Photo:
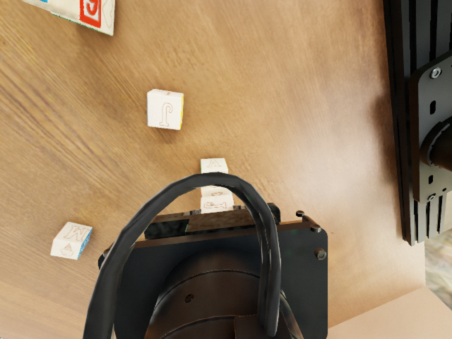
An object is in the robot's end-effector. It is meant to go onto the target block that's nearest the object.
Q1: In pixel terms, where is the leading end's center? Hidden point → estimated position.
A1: (217, 207)
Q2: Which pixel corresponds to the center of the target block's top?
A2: (218, 200)
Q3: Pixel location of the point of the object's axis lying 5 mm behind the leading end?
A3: (218, 210)
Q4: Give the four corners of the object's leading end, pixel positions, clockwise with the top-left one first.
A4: (200, 196), (232, 193), (233, 216), (204, 219)
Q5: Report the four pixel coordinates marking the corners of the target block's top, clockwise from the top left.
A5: (200, 190), (231, 185), (234, 208), (205, 214)
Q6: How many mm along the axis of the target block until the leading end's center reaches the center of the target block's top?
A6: 2.7 mm
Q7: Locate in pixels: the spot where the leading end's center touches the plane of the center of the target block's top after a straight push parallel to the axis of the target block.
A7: (217, 205)
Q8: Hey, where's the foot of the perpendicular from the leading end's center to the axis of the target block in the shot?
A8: (218, 201)
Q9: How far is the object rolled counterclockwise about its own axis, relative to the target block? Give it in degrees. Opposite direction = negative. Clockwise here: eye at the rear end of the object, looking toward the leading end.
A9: -3.2
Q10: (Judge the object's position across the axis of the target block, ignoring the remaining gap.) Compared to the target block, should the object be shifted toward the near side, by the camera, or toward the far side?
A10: Toward the near side, 6.3 mm.
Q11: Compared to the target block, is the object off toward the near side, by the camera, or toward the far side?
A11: Toward the far side, 6.3 mm.
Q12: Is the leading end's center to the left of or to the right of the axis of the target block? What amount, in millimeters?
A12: left, 1.3 mm
